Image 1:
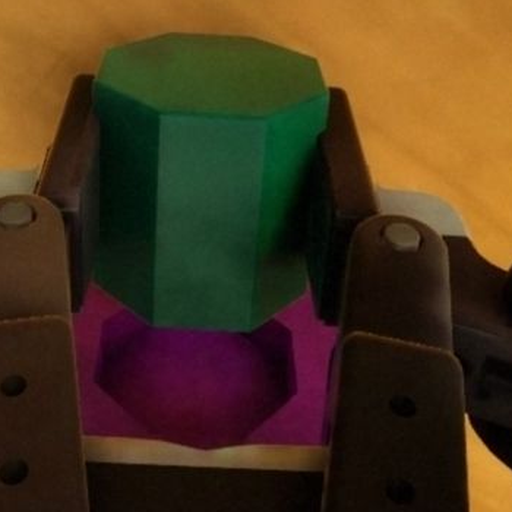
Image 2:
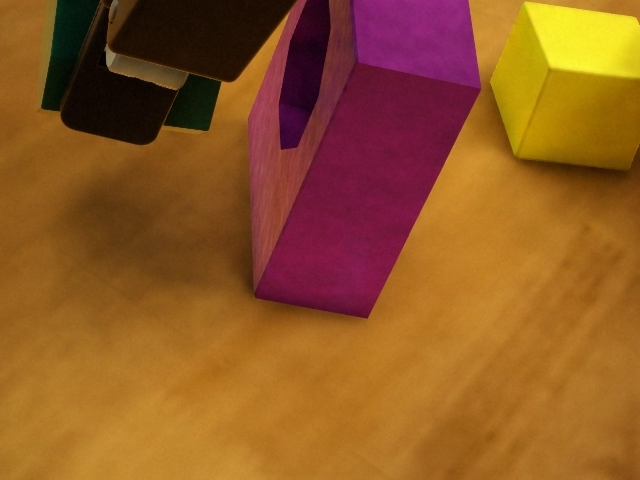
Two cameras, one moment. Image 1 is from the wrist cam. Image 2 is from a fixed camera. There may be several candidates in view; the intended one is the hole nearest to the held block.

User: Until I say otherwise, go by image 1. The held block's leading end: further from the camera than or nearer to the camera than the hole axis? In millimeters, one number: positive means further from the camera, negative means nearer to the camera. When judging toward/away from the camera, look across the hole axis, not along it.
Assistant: 0.5
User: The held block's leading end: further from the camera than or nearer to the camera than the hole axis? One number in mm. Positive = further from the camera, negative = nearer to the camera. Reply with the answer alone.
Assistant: 0.5
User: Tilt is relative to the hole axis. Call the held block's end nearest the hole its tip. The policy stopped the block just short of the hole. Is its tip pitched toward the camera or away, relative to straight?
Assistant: Its tip is pitched toward the camera.
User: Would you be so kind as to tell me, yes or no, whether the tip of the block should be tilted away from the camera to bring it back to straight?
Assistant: Yes
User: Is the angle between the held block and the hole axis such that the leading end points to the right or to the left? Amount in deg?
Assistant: right, 1°
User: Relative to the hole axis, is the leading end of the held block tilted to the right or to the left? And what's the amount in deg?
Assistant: right, 1°
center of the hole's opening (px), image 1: (197, 354)
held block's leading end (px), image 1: (201, 264)
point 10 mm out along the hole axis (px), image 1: (200, 314)
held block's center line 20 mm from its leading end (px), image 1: (207, 165)
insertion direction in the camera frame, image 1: [-0.04, 0.90, 0.44]
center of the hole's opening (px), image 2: (303, 67)
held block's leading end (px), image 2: (214, 51)
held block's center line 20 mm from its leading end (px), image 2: (127, 39)
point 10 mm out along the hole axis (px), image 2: (262, 58)
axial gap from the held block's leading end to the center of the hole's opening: 21.3 mm
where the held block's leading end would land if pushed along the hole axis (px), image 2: (303, 70)
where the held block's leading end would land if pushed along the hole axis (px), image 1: (195, 352)
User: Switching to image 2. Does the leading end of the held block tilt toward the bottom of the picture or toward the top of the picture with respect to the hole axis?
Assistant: up
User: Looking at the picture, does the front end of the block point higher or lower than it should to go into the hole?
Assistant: higher
